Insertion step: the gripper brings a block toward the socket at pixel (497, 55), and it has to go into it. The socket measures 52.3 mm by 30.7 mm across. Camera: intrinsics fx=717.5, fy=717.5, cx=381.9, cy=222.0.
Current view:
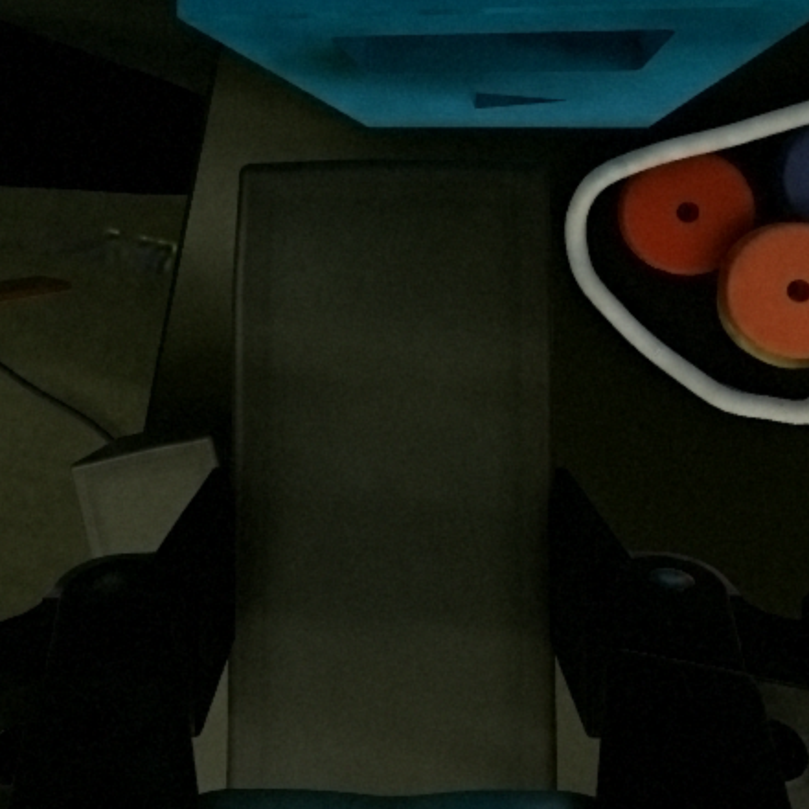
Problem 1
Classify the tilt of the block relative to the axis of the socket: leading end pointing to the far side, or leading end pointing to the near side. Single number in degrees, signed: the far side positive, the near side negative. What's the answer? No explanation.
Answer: 4.5
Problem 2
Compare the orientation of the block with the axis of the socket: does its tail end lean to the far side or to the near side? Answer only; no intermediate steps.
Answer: near side
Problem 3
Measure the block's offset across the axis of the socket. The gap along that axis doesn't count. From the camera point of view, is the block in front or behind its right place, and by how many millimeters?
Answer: Behind, 4 mm
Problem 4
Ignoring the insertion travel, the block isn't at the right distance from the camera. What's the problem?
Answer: It's too far from the camera.
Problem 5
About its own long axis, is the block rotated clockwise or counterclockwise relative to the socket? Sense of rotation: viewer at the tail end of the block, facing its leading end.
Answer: clockwise
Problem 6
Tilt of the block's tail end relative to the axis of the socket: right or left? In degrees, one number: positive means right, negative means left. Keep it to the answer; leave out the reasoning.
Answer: 1.4
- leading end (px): [393, 168]
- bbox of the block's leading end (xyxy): [237, 155, 549, 179]
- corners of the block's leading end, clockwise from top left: [237, 155], [549, 156], [518, 179], [270, 178]
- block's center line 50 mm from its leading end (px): [392, 452]
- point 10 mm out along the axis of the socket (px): [496, 113]
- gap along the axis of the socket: 20 mm
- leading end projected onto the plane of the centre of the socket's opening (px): [396, 58]
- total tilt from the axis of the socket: 4.8 deg
